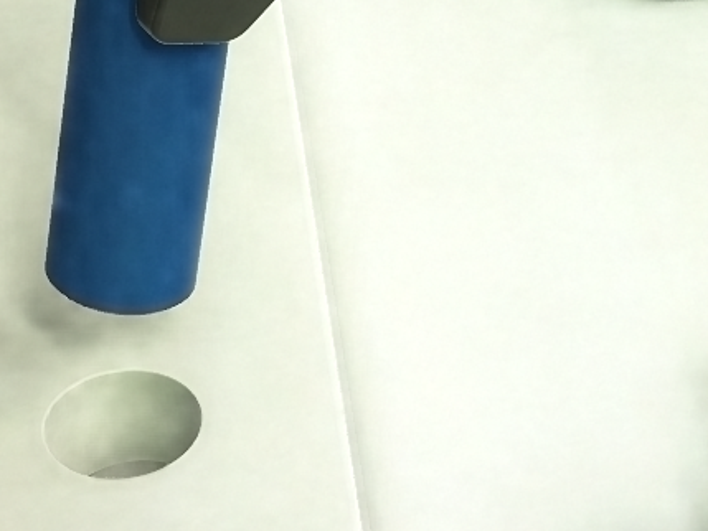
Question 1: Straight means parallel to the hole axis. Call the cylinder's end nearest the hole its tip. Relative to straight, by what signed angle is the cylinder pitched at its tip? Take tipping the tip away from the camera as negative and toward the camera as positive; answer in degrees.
+9°
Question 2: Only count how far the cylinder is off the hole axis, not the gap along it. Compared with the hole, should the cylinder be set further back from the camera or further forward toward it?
Further forward
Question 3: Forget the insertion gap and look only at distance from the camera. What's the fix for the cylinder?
Move it toward the camera.
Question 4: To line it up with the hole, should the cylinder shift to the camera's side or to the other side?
the camera's side
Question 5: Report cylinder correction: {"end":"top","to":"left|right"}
{"end":"top","to":"left"}
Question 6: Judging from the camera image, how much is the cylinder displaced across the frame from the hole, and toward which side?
1.9 mm toward the right
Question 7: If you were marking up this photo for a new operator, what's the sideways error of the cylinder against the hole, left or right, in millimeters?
Right, 1.9 mm
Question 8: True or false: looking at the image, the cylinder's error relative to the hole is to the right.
True
